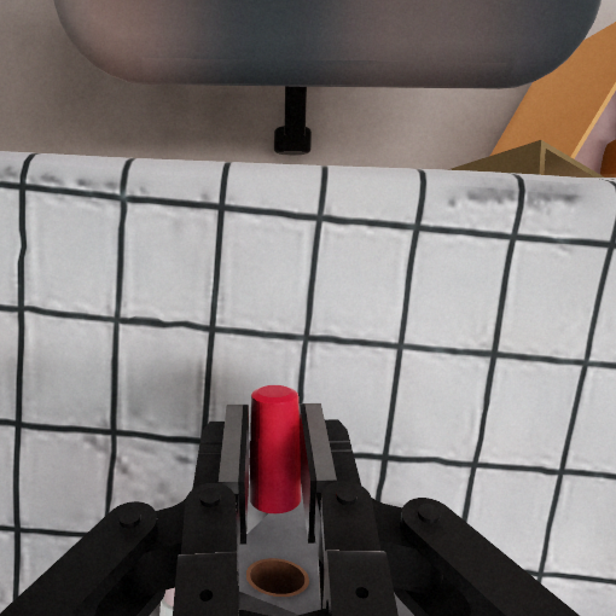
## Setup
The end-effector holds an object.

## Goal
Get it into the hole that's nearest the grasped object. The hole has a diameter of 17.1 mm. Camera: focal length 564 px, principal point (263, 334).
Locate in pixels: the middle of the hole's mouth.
(277, 576)
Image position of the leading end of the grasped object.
(275, 499)
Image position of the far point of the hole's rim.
(278, 561)
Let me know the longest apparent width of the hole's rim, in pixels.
55 px
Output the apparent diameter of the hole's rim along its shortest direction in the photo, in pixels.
32 px
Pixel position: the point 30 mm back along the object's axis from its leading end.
(274, 412)
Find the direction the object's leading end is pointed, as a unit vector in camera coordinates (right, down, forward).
[0.01, 0.96, 0.29]
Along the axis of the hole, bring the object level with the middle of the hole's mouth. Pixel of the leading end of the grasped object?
(268, 565)
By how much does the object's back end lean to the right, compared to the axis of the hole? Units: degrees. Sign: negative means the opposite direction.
-5
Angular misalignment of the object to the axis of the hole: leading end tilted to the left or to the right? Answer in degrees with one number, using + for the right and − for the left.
5
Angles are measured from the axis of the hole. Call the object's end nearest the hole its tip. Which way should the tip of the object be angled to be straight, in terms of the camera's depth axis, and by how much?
Toward the camera, 7°
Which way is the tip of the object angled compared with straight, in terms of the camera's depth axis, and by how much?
Away from the camera, 7°
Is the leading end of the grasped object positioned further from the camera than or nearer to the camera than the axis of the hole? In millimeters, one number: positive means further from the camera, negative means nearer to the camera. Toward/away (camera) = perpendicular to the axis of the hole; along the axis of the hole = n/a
5.4
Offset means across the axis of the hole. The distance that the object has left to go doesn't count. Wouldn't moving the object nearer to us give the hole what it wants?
Yes
